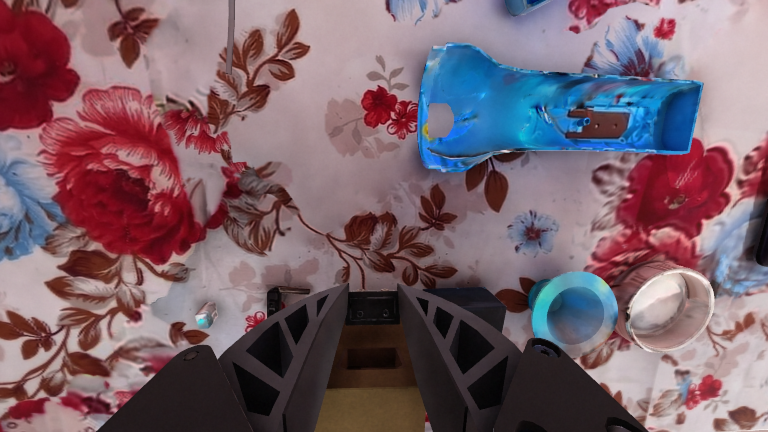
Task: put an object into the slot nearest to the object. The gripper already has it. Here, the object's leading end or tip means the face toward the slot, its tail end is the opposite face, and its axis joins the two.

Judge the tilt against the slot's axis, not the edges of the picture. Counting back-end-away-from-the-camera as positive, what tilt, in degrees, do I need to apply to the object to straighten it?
-17 degrees
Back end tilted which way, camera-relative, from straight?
Away from the camera.
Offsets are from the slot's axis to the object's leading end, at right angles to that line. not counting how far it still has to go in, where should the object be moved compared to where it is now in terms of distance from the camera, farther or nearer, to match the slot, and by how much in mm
nearer, 11.3 mm
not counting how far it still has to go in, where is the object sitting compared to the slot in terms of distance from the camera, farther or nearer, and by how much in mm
farther, 11.3 mm
